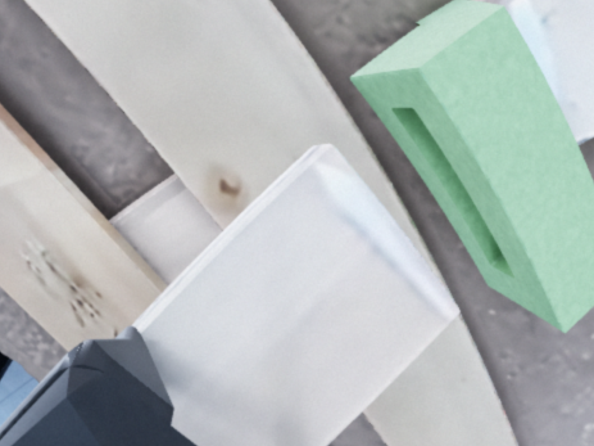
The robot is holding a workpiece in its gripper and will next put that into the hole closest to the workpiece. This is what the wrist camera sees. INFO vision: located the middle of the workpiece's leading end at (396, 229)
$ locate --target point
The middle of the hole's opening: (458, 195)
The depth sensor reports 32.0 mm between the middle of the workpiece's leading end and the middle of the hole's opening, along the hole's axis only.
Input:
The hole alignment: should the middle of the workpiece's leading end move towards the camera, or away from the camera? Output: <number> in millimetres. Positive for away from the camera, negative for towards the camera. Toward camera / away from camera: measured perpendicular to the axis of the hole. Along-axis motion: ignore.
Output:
17
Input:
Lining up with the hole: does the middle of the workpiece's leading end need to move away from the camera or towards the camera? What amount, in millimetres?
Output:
17 mm away
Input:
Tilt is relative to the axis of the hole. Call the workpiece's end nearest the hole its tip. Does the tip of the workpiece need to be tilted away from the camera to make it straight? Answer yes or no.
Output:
no
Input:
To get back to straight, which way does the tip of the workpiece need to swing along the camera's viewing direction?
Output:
Toward the camera
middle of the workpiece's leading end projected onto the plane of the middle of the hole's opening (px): (461, 174)
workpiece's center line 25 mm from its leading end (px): (346, 279)
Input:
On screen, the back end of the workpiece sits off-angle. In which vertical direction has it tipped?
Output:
Down
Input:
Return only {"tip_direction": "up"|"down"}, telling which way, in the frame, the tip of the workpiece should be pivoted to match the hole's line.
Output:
{"tip_direction": "down"}
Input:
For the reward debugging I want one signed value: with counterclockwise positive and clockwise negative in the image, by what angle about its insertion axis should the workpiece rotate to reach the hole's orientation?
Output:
-2°
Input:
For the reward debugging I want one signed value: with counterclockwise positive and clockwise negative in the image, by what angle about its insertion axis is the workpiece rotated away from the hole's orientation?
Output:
2°
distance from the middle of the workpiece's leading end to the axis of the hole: 18 mm
